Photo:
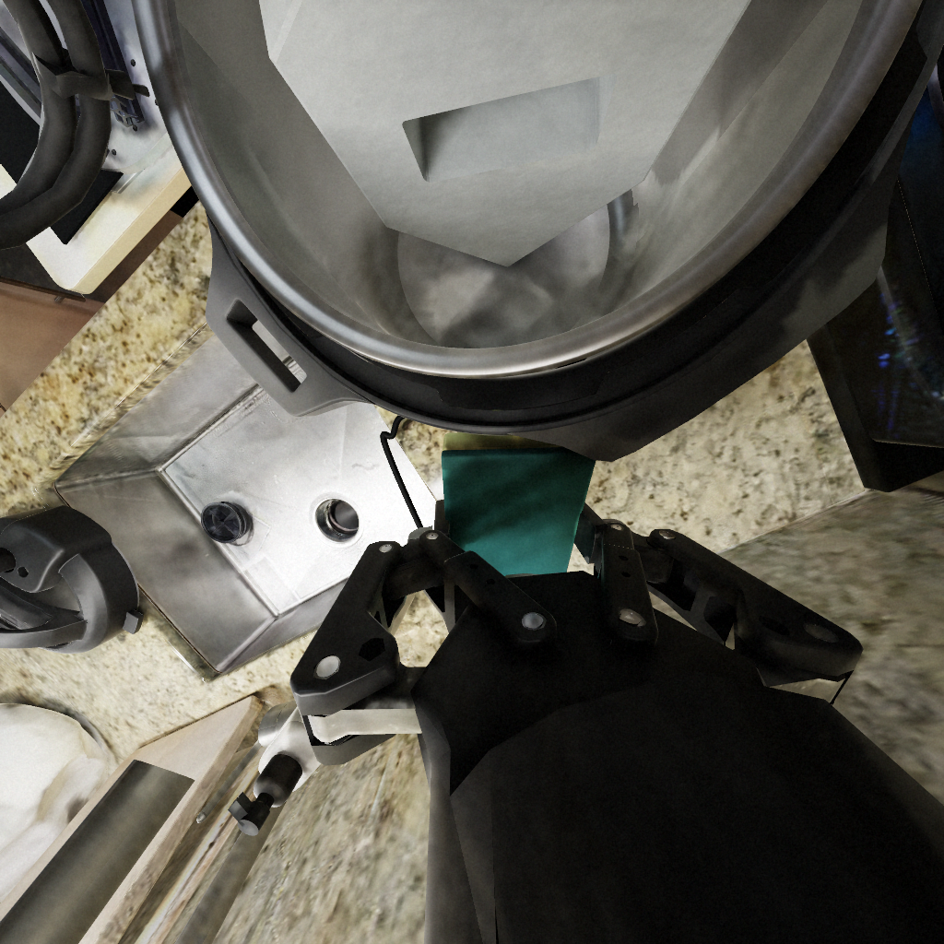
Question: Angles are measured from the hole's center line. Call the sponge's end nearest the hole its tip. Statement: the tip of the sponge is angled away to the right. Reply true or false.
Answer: true
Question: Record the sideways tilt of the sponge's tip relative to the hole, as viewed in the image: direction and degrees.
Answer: Right, 6°
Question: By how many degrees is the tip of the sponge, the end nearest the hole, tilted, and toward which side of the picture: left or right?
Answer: 6° to the right
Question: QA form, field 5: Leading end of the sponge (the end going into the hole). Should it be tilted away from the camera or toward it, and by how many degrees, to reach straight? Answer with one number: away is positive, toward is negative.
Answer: 19°
